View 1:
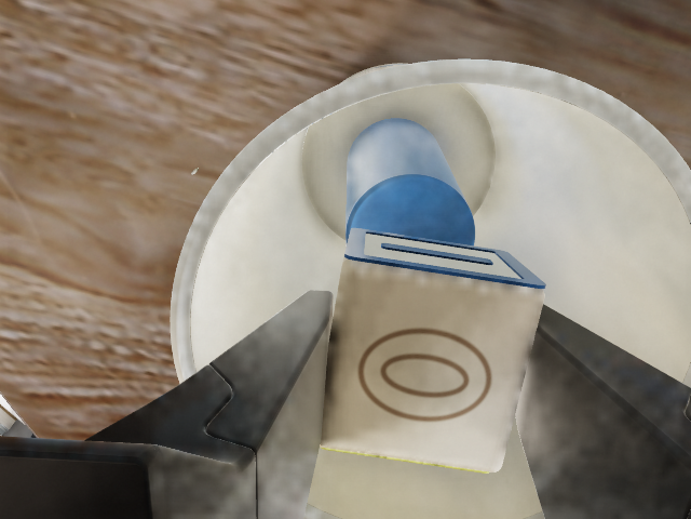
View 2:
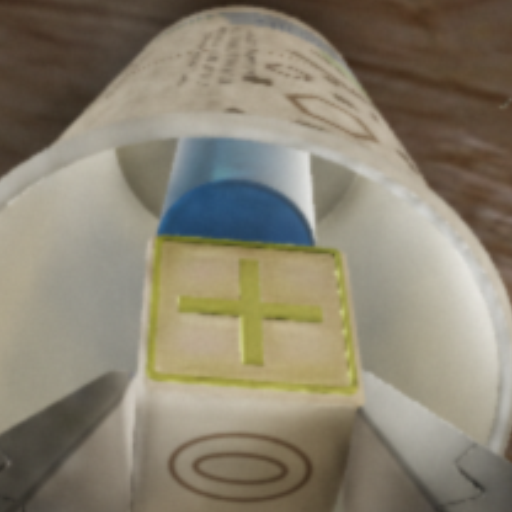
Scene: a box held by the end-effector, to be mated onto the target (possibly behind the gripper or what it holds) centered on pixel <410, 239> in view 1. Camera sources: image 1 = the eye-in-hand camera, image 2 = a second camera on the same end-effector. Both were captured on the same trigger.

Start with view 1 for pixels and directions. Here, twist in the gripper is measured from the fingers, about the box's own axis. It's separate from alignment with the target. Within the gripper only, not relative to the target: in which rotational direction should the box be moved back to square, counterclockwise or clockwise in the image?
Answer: Counterclockwise
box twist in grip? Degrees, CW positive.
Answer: +7°
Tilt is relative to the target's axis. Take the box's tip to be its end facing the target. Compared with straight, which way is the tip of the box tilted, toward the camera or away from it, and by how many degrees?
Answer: Away from the camera, 10°
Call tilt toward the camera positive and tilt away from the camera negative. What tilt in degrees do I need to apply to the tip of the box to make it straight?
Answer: +10°
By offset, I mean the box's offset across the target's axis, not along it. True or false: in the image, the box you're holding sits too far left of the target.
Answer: True
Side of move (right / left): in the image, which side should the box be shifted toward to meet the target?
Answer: Right
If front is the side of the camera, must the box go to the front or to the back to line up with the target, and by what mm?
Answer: To the front, 4.0 mm.
